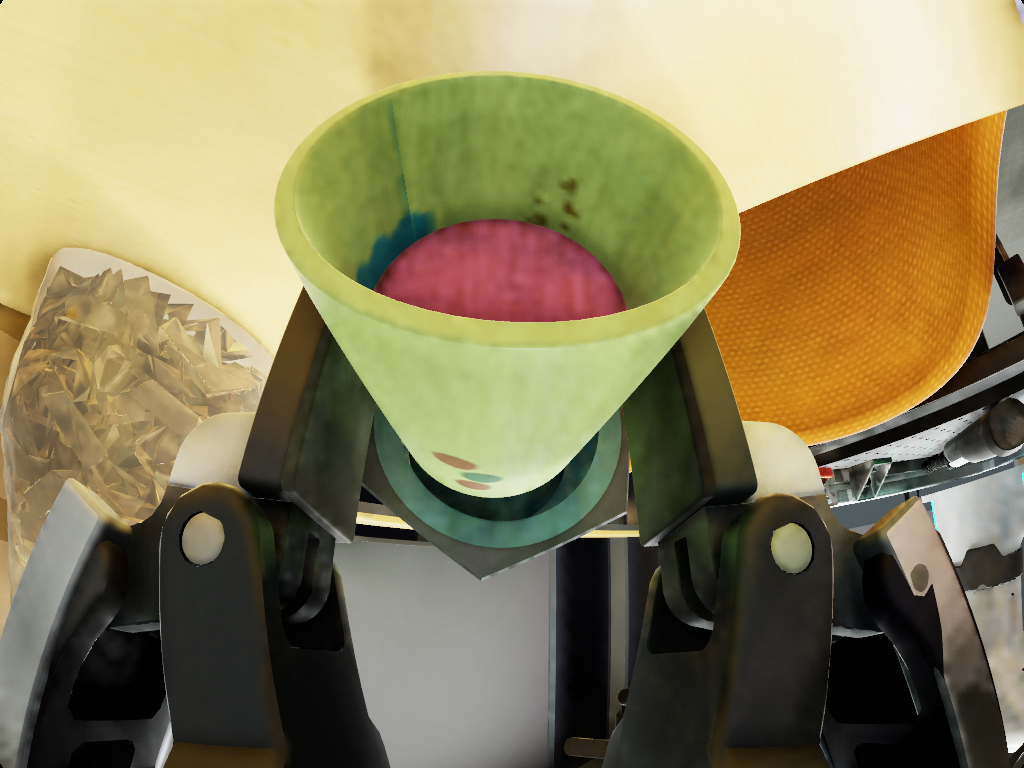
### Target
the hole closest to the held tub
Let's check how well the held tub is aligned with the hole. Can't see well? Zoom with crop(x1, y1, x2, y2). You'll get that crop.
crop(110, 70, 740, 700)
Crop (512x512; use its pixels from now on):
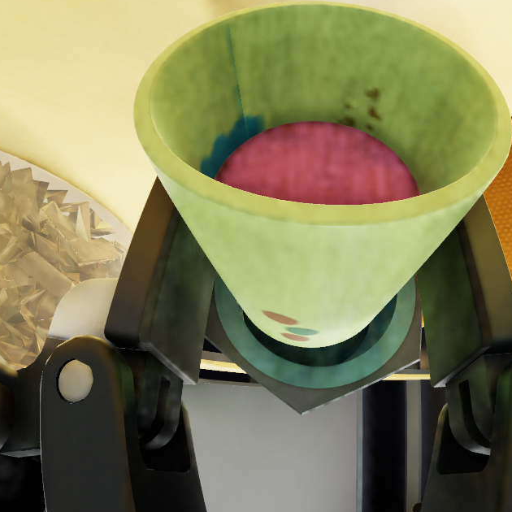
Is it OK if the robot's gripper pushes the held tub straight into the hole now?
Not yet. Swing the held tub's back end 7 degrees right and 5 degrees towards the camera, pivoting on its leading end. Move the held tub 2 mm right. Then push it straight in.
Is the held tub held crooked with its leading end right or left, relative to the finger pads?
left
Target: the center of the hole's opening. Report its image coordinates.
[318, 283]
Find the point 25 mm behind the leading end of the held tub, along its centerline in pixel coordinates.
[315, 215]
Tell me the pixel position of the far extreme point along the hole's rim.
[344, 215]
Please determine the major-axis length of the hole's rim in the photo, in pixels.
163
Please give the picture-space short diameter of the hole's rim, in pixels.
154
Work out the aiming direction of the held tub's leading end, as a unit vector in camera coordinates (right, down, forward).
[-0.07, 0.48, 0.87]
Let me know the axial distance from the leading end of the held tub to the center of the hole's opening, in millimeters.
3
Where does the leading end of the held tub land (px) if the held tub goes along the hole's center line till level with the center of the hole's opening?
[309, 278]
